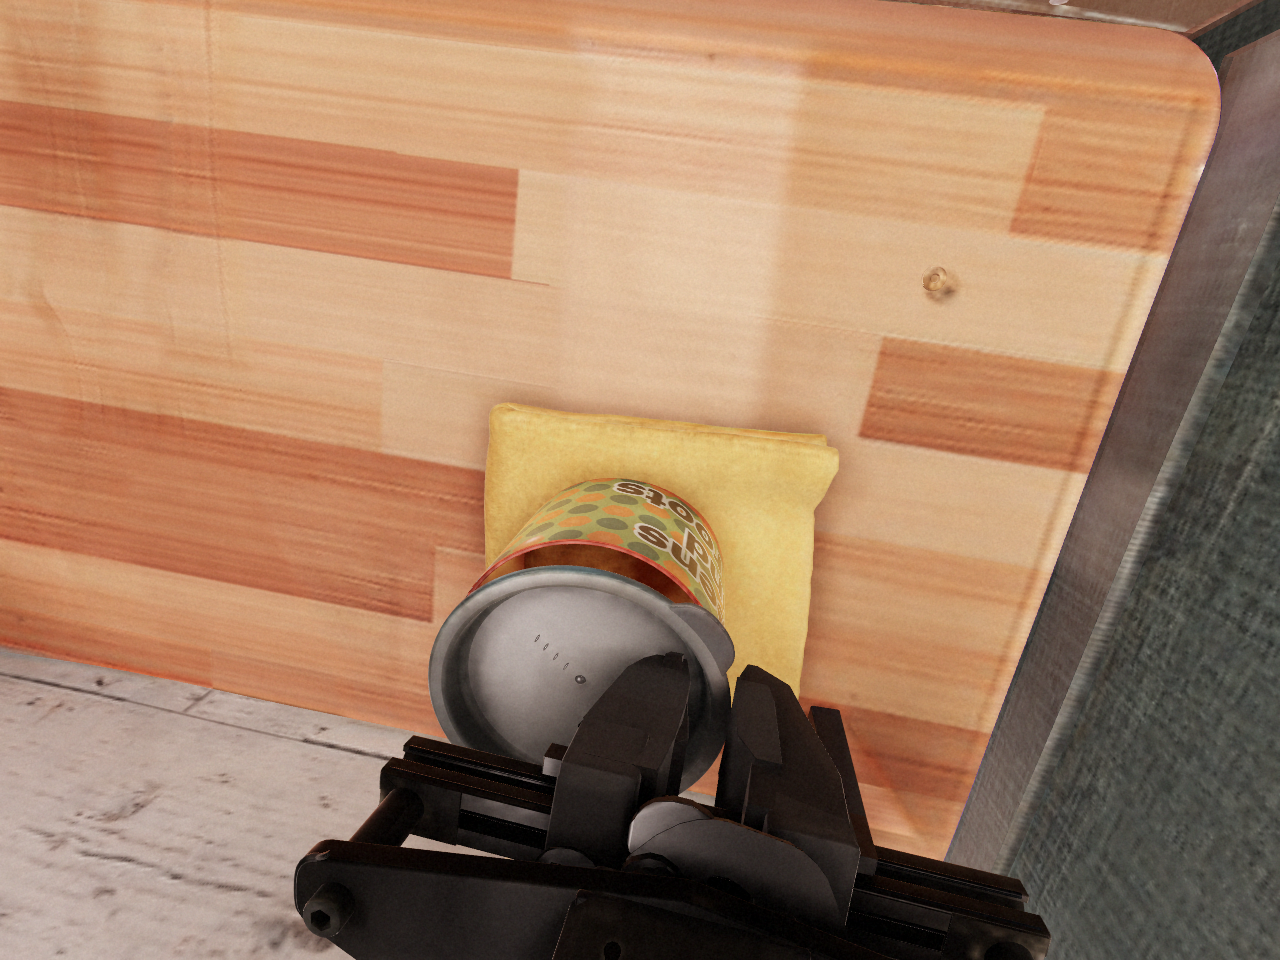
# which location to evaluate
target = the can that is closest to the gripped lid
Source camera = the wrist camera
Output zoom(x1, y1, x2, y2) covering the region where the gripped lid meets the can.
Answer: zoom(290, 430, 790, 930)
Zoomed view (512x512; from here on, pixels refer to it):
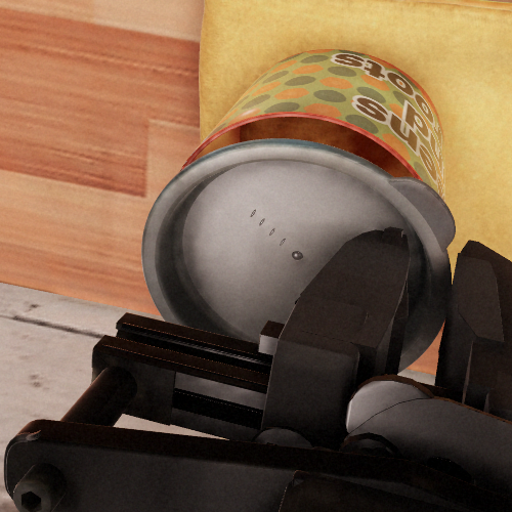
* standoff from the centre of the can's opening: 3.2 mm
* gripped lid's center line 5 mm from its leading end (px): (294, 275)
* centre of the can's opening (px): (301, 244)
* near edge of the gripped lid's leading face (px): (337, 157)
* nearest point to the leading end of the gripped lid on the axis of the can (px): (298, 252)
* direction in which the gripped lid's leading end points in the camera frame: [0.11, -0.37, 0.92]
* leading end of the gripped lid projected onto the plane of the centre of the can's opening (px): (302, 250)

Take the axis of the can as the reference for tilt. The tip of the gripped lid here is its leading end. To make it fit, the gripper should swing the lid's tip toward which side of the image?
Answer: Right

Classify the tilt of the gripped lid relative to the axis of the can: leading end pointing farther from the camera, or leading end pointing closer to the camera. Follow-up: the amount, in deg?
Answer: 5° closer

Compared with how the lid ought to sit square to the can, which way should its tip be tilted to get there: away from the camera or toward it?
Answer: Away from the camera
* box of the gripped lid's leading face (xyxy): [176, 148, 426, 354]
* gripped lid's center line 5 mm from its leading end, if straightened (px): (293, 273)
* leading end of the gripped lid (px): (298, 259)

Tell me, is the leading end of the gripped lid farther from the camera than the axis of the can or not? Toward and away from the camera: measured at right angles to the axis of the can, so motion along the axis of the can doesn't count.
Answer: yes

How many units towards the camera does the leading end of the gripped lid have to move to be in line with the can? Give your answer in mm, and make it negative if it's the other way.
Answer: 1.6
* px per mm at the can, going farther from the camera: 3.8
